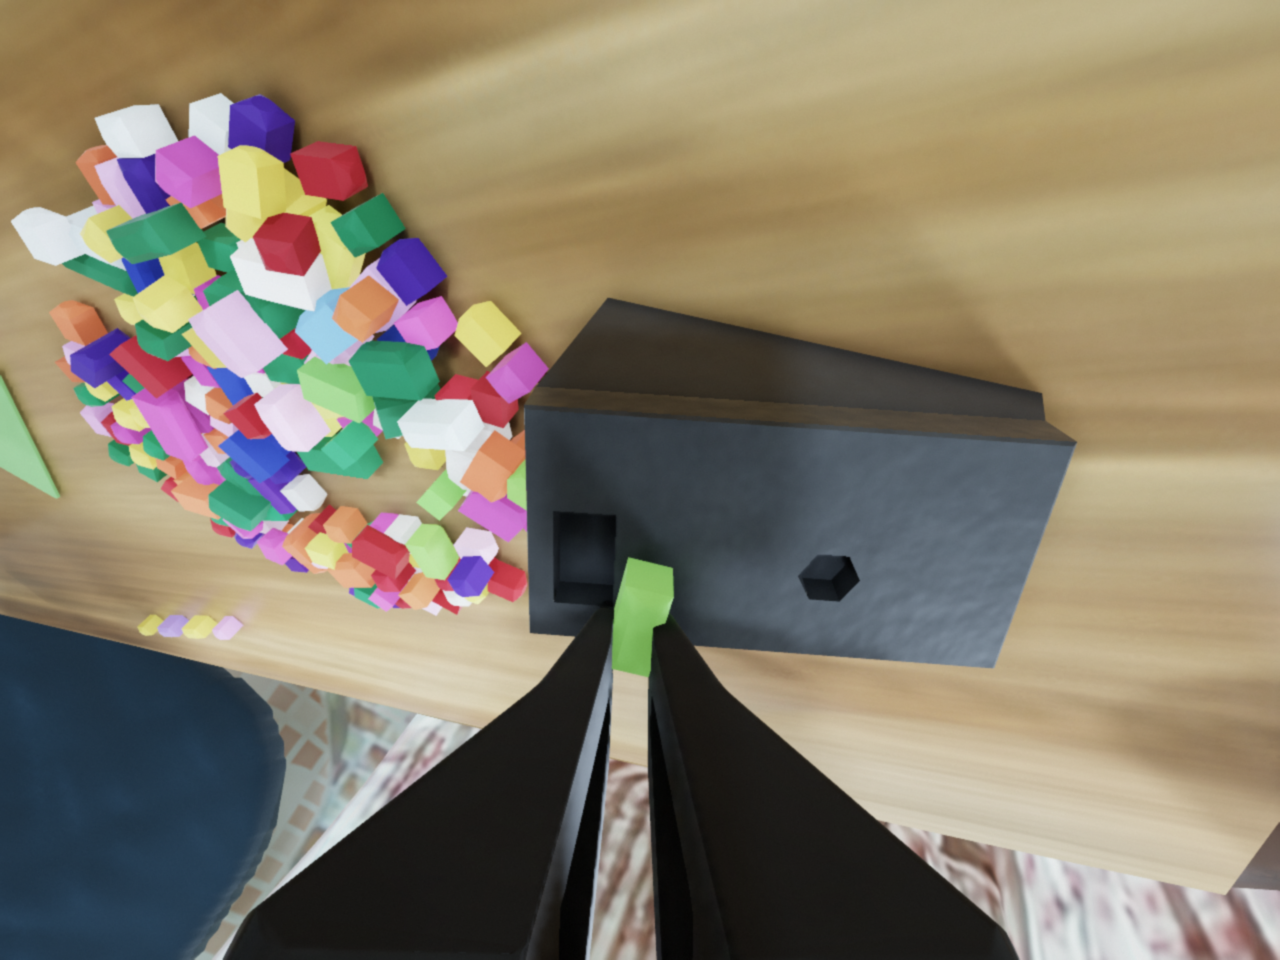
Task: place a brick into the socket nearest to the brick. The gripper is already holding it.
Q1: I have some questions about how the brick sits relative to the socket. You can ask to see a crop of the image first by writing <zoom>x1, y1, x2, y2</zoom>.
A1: <zoom>480, 410, 820, 750</zoom>
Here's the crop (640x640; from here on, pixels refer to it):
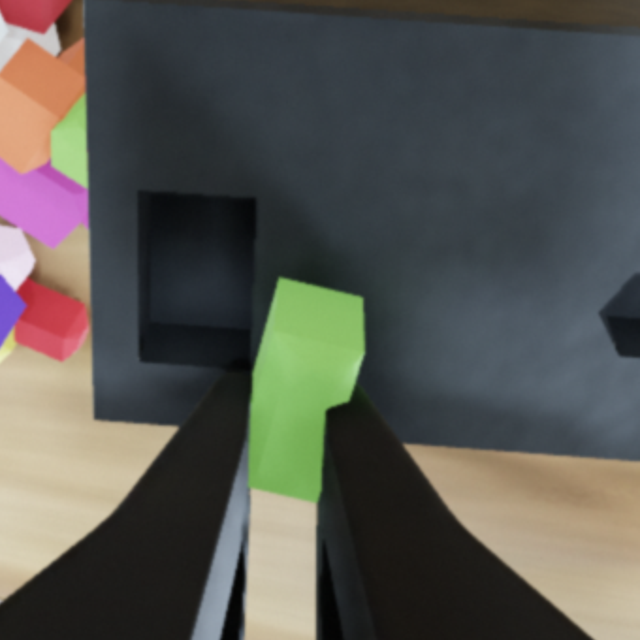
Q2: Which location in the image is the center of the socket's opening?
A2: (195, 283)
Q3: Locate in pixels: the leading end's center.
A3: (299, 360)
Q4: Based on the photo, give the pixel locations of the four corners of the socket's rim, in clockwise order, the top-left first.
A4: (137, 190), (256, 198), (249, 370), (138, 361)
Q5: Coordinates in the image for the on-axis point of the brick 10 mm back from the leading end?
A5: (295, 422)
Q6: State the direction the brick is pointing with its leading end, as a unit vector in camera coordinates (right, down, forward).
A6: [0.04, -0.36, 0.93]
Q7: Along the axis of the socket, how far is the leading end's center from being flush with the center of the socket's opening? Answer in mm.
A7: 2.8 mm
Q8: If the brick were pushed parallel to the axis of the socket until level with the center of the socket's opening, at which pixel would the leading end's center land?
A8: (301, 343)
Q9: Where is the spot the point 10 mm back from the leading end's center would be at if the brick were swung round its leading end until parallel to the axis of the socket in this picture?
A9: (293, 429)
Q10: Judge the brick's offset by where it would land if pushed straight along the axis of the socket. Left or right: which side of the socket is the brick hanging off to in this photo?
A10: right
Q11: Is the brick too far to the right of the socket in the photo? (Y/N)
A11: Y
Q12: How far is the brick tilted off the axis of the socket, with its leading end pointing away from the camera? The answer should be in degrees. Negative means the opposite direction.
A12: 4
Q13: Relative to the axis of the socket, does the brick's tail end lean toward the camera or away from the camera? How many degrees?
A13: toward, 4°
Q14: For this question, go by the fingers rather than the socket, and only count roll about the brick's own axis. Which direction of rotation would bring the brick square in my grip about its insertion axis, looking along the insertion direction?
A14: Counterclockwise
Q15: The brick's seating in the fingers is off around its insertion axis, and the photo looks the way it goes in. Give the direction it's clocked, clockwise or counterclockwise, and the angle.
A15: clockwise, 12°
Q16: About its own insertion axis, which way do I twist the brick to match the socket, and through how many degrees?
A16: Counterclockwise, through 11 degrees.
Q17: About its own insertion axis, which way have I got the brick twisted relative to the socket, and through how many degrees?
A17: Clockwise, through 11 degrees.
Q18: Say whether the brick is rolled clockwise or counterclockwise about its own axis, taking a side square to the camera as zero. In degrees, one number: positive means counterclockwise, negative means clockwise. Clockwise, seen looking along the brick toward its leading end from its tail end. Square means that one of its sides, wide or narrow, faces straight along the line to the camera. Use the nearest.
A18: -11
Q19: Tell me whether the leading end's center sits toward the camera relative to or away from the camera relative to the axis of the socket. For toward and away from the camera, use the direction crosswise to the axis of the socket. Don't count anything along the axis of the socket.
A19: away
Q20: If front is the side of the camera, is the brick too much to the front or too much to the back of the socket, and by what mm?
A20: Too much to the back, 4.9 mm.
